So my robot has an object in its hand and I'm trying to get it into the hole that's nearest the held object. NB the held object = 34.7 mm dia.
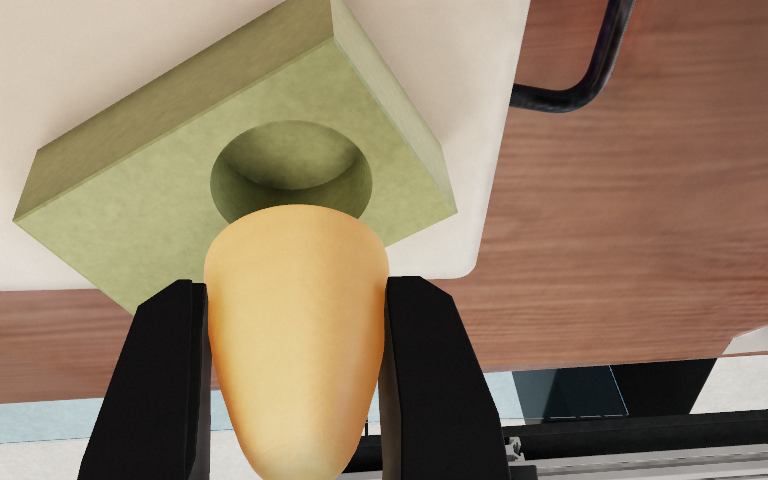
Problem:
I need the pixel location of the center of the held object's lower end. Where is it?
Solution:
(298, 267)

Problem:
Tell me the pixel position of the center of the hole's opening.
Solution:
(292, 187)

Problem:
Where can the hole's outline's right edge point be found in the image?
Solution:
(373, 185)

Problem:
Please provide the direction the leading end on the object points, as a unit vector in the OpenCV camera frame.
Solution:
[-0.09, -0.73, 0.68]

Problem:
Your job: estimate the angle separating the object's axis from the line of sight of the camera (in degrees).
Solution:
49 deg

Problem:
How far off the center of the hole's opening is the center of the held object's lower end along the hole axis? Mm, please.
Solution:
29.1 mm

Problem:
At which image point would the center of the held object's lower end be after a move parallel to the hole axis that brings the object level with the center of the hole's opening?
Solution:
(295, 171)

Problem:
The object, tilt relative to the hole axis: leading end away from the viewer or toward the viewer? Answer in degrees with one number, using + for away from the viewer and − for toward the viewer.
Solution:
-3

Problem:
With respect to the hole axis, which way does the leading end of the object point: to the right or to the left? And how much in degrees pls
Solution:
Right, 1 deg

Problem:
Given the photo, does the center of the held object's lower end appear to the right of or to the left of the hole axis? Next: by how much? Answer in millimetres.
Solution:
Right, 0.7 mm

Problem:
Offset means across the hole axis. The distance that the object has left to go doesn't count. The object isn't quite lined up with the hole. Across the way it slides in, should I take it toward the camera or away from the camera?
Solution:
away
